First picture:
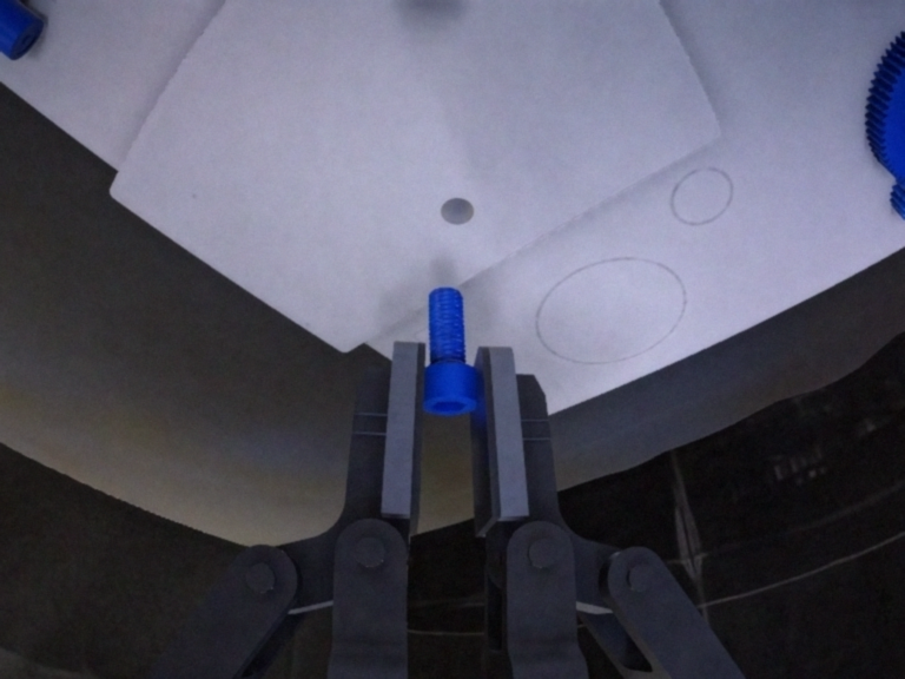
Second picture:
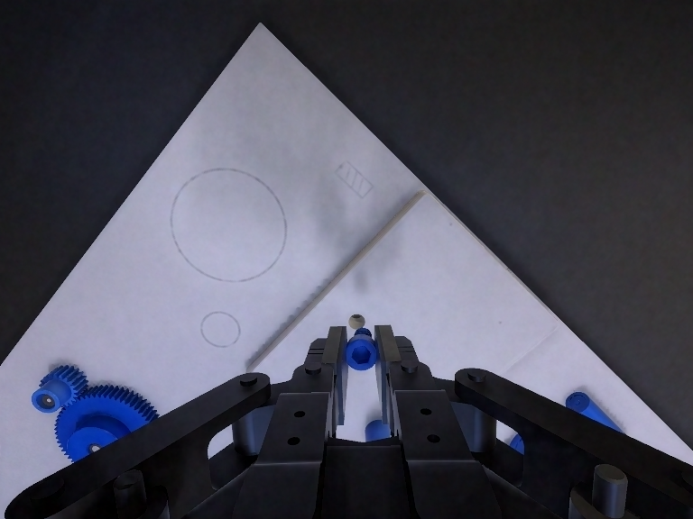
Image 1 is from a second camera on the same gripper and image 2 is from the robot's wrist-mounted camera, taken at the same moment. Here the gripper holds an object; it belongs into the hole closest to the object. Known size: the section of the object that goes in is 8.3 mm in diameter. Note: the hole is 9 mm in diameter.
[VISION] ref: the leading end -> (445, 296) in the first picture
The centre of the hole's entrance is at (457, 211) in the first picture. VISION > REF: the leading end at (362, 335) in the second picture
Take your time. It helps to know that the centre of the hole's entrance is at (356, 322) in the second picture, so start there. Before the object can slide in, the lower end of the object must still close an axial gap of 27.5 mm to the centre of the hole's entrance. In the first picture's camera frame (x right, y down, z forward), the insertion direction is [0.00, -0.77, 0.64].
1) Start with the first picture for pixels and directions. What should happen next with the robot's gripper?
Tilt the object's rear end 2.6° left and 12.7° towards the camera, pivoting on its leading end. Shift the object 0.29 cm right and 0.58 cm towards the camera. Then push it straight in.
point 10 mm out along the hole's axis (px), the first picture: (457, 233)
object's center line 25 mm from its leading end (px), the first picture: (449, 392)
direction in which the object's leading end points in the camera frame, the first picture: [-0.04, -0.89, 0.45]
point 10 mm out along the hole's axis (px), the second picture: (357, 330)
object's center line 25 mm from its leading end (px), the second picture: (361, 352)
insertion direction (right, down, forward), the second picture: [0.00, -0.28, 0.96]
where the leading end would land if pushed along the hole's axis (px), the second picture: (360, 311)
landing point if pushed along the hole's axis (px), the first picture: (447, 228)
